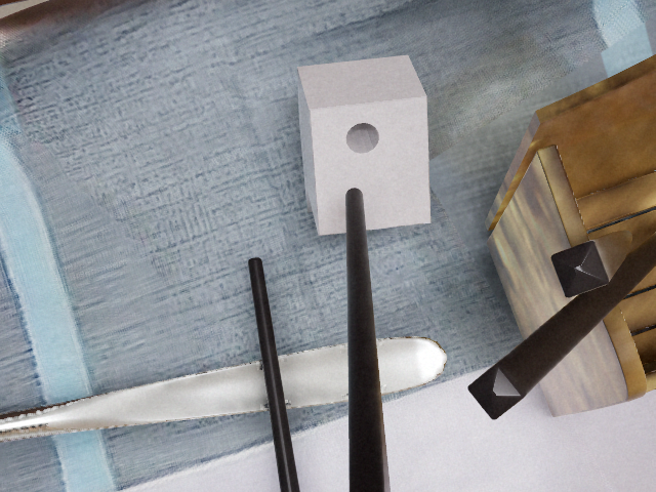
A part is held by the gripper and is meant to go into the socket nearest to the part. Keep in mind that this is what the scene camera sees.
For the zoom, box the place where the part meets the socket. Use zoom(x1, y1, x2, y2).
zoom(240, 100, 430, 290)
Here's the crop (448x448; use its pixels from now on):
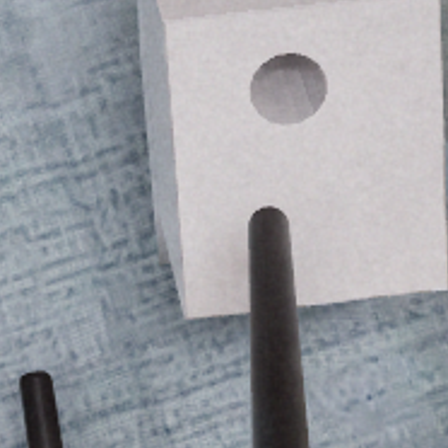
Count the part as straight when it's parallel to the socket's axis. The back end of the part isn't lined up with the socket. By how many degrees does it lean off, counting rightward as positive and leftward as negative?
-5°
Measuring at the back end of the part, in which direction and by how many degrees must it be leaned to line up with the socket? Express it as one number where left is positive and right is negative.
-5°
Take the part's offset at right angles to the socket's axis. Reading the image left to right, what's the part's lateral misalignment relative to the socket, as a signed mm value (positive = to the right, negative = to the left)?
-7 mm
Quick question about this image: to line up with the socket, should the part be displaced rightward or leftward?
It should be displaced rightward.
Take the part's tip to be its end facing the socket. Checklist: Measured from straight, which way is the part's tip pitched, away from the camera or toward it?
The tip is pitched 6° away from the camera.
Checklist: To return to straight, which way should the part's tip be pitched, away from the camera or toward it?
The tip should be pitched 6° toward the camera.
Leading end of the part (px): [268, 221]
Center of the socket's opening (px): [288, 89]
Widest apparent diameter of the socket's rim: 80 px
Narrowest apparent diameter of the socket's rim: 70 px
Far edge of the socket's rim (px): [299, 123]
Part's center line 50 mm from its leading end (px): [279, 430]
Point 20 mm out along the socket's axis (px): [314, 166]
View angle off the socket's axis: 27°
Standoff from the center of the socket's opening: 28 mm
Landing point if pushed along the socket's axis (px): [235, 112]
